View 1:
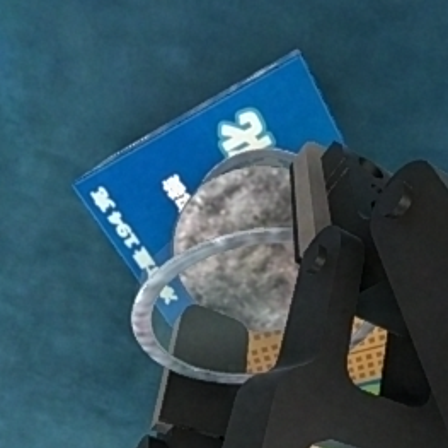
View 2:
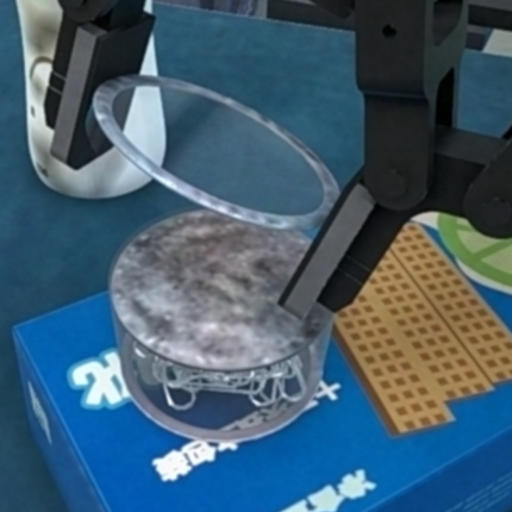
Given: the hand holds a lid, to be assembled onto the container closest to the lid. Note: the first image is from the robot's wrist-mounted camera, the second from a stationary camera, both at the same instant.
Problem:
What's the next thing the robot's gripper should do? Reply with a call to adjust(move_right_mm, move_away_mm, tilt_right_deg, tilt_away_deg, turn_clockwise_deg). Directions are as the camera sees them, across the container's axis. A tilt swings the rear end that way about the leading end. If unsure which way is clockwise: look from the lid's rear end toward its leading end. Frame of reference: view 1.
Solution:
adjust(-0.6, 3.9, -11, -23, 0)
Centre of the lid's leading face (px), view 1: (261, 299)
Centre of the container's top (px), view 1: (263, 254)
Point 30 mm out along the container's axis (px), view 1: (259, 302)
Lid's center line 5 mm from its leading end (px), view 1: (264, 316)
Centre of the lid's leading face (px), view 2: (210, 165)
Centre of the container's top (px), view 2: (223, 280)
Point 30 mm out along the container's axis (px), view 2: (227, 187)
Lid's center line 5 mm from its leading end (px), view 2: (219, 147)
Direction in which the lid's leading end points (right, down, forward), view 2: [-0.41, 0.82, 0.40]
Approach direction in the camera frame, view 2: [-0.02, 0.81, 0.59]
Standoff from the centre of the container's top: 35.5 mm
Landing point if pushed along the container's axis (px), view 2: (208, 277)
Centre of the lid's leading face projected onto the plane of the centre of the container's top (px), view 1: (266, 243)
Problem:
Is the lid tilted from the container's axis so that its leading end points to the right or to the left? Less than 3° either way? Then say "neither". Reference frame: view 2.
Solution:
Left
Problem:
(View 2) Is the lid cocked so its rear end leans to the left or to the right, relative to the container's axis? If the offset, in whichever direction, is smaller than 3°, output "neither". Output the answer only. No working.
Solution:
Right
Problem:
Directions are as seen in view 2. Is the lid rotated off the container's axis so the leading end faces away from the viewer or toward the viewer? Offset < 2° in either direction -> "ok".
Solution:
Toward
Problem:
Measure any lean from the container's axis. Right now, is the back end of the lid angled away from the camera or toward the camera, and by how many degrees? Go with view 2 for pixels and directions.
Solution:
Away from the camera, 10.4 degrees
